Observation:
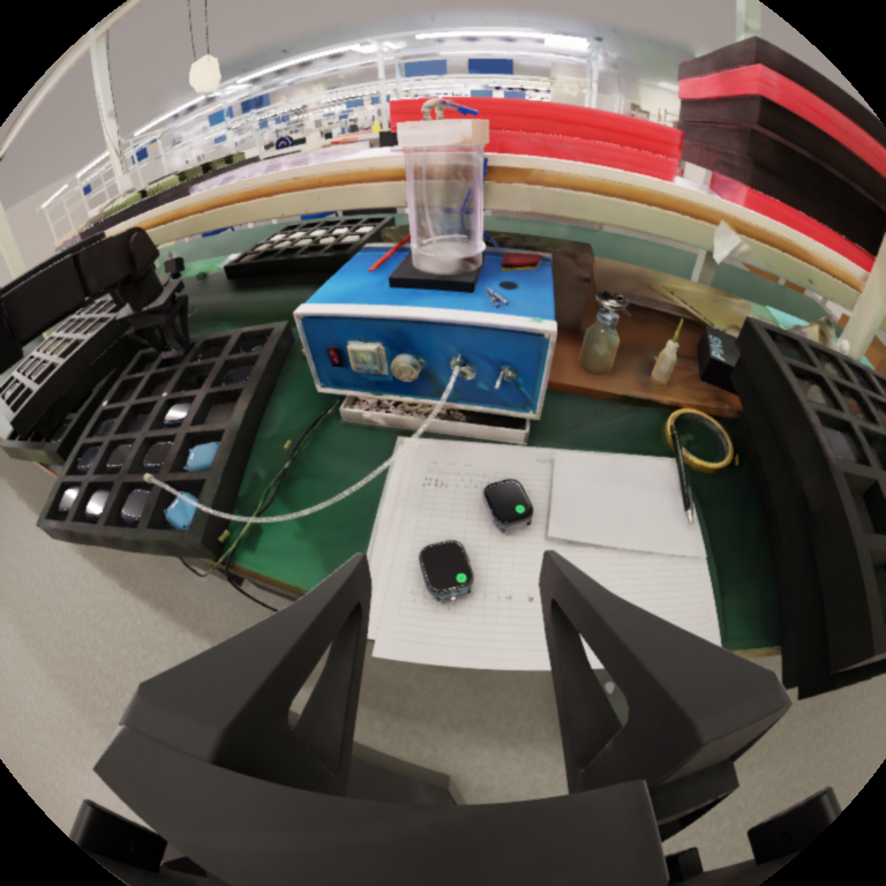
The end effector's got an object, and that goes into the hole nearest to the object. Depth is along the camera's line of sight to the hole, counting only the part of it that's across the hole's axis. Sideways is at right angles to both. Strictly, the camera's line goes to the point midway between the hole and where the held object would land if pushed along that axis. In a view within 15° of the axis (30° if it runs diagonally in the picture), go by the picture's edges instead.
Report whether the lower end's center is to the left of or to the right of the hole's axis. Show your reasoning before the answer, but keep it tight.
Lower end at [178, 352], hole at [175, 355]
Gap along the axis ≈ 3.1 mm
Pushed straight in, it lands at [179, 354]
Its miss has a component of 3.4 px to the right
Scale that way ≈ 0.61 px/mm
Offset = 3.4 / 0.61 = 5.6 mm
Answer: Right
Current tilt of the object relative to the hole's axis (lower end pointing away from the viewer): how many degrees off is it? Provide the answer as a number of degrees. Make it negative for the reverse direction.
-4
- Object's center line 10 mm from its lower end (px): [175, 347]
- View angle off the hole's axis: 67 deg
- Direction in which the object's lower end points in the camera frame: [0.04, 0.72, 0.70]
